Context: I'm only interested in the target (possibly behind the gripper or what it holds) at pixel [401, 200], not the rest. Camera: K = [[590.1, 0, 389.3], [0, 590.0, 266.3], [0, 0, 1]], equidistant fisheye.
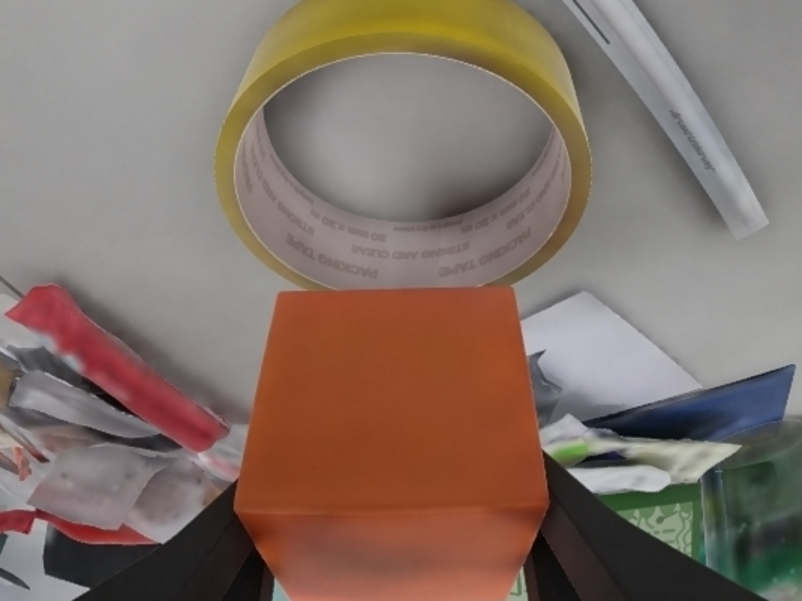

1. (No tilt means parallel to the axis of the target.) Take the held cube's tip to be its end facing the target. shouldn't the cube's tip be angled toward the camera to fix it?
yes

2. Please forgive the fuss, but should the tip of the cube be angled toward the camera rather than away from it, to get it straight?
Yes

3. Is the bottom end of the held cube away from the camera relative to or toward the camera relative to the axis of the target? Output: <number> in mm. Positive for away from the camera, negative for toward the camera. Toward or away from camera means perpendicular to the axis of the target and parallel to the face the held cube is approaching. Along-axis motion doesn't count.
25

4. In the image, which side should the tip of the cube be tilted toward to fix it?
Right

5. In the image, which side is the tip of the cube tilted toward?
Left

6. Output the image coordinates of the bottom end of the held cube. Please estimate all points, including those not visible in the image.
[397, 366]

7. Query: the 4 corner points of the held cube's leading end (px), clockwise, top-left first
[276, 288], [514, 282], [491, 422], [308, 426]

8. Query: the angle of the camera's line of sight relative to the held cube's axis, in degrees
51 degrees

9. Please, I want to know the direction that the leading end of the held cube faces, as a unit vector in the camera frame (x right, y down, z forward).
[0.00, -0.66, 0.76]

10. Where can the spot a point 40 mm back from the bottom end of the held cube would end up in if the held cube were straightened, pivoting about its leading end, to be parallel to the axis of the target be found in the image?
[386, 535]

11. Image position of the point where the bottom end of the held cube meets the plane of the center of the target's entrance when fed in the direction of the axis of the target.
[403, 270]

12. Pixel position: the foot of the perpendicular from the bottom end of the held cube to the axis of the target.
[394, 300]
